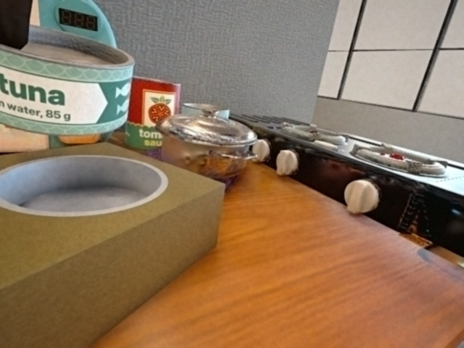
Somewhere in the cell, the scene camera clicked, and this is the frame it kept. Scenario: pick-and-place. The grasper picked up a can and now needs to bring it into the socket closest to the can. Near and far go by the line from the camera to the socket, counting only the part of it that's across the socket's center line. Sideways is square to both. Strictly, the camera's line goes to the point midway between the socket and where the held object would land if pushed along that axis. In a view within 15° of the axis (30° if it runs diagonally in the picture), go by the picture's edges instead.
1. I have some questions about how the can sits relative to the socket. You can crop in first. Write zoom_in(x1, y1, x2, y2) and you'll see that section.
zoom_in(0, 20, 260, 280)
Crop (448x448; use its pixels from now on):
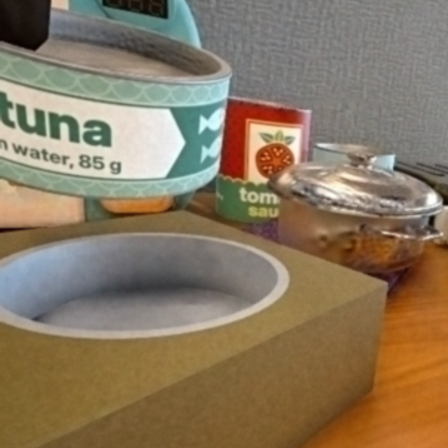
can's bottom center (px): (104, 151)
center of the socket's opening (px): (151, 272)
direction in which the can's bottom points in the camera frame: [-0.29, 0.83, 0.47]
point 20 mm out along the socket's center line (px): (149, 201)
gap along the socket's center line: 28 mm
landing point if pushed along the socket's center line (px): (109, 240)
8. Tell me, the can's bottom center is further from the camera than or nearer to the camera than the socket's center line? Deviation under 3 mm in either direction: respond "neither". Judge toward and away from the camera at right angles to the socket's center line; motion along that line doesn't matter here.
further
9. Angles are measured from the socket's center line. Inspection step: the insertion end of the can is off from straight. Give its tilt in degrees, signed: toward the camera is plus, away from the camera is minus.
-13°
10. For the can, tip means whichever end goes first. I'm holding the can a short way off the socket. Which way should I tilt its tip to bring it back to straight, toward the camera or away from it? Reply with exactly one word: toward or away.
toward
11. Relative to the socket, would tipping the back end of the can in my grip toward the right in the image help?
No
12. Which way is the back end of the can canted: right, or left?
It's canted right.
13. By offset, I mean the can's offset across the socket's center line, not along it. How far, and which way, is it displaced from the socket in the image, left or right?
10 mm left
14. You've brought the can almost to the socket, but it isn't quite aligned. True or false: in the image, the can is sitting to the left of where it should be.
True
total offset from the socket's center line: 31 mm
